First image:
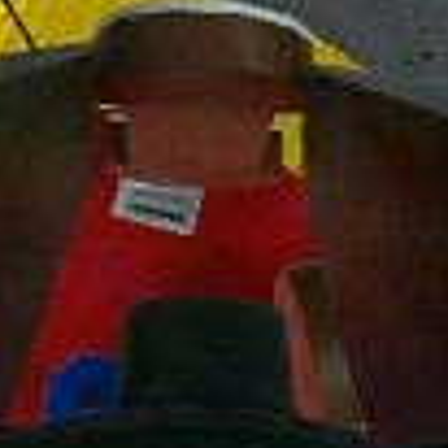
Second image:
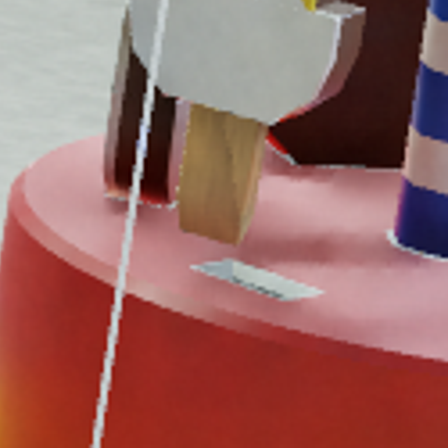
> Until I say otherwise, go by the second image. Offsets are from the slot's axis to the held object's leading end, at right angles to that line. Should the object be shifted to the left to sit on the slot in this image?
No
